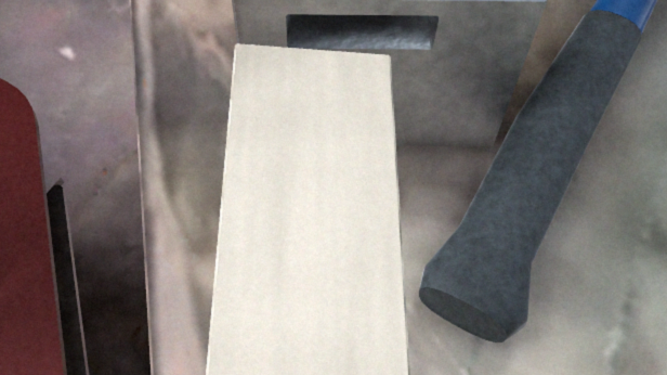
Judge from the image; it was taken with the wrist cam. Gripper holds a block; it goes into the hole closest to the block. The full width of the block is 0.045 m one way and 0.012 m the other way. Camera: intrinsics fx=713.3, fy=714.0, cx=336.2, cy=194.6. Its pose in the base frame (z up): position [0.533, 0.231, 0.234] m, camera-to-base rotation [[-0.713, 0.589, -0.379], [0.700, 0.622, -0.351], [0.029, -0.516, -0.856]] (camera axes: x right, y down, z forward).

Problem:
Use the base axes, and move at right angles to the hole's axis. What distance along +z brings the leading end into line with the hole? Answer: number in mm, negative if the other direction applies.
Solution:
-9.7

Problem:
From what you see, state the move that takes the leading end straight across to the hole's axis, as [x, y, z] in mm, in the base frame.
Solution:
[-11.5, 11.0, -9.7]

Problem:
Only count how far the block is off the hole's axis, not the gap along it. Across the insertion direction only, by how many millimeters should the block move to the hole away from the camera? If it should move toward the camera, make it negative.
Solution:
+10.4 mm

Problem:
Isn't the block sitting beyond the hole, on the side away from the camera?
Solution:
No

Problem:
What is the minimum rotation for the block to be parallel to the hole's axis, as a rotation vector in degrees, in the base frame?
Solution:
[0, 0, 0]

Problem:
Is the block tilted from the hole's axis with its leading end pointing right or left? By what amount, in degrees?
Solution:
0 degrees

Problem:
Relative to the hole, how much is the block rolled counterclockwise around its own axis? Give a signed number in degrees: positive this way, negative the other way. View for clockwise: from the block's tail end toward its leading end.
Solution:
-5

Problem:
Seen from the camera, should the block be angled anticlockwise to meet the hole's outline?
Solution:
Yes

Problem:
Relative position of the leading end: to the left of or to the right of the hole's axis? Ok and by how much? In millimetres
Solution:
15.5 mm left

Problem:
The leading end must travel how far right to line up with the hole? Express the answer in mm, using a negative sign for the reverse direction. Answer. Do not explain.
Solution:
15.5
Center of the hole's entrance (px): (361, 32)
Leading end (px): (312, 62)
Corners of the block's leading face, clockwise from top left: (235, 42), (390, 53), (383, 80), (235, 70)
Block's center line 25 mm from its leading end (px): (311, 130)
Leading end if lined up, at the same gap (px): (363, 83)
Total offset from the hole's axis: 18.6 mm
